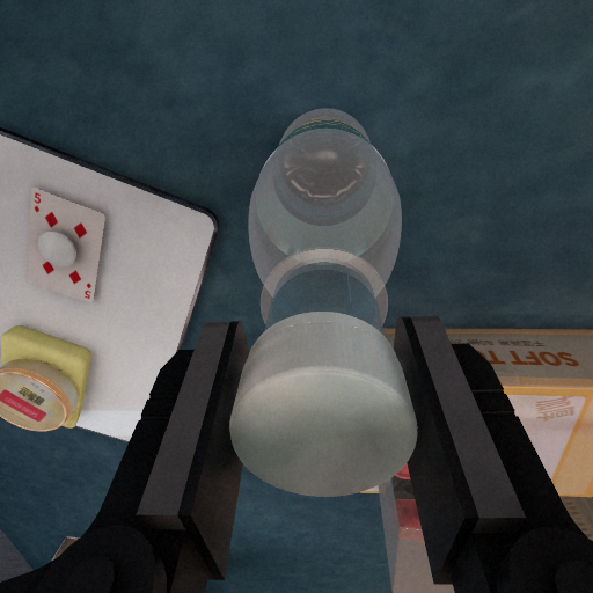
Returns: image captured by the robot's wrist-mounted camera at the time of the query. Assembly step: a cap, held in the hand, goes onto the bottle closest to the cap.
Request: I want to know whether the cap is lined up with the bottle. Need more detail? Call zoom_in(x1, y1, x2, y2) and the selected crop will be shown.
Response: zoom_in(200, 270, 470, 540)
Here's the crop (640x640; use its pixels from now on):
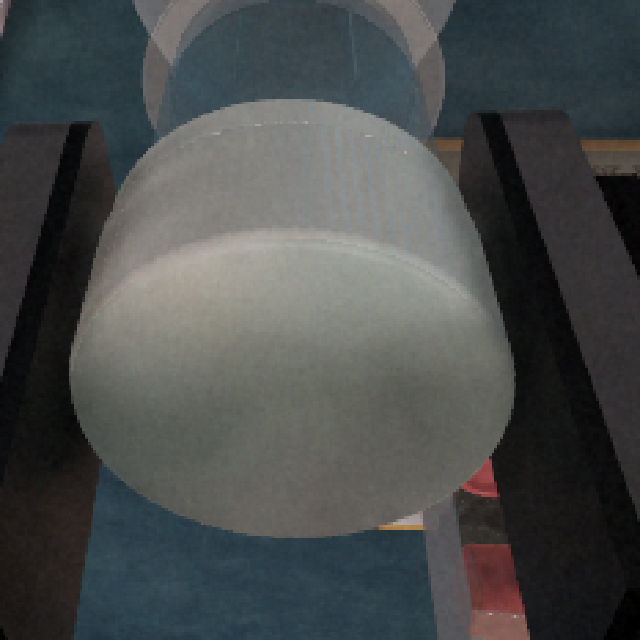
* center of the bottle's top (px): [292, 194]
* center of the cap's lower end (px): [287, 248]
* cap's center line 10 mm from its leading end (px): [288, 337]
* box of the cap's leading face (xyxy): [109, 96, 469, 372]
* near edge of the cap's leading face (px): [287, 96]
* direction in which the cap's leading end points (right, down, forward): [0.05, -0.50, 0.87]
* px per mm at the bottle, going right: 11.5
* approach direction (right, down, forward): [0.06, -0.50, 0.86]
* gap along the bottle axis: 4 mm
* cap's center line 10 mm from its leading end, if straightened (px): [287, 338]
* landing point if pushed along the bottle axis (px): [287, 220]
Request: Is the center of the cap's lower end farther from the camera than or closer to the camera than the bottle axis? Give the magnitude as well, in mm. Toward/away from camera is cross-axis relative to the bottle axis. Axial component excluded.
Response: 3 mm farther
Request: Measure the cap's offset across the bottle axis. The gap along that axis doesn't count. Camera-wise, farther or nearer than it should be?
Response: Farther
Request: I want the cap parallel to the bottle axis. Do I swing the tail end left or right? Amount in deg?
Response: 0.7° left
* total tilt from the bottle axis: 0.8°
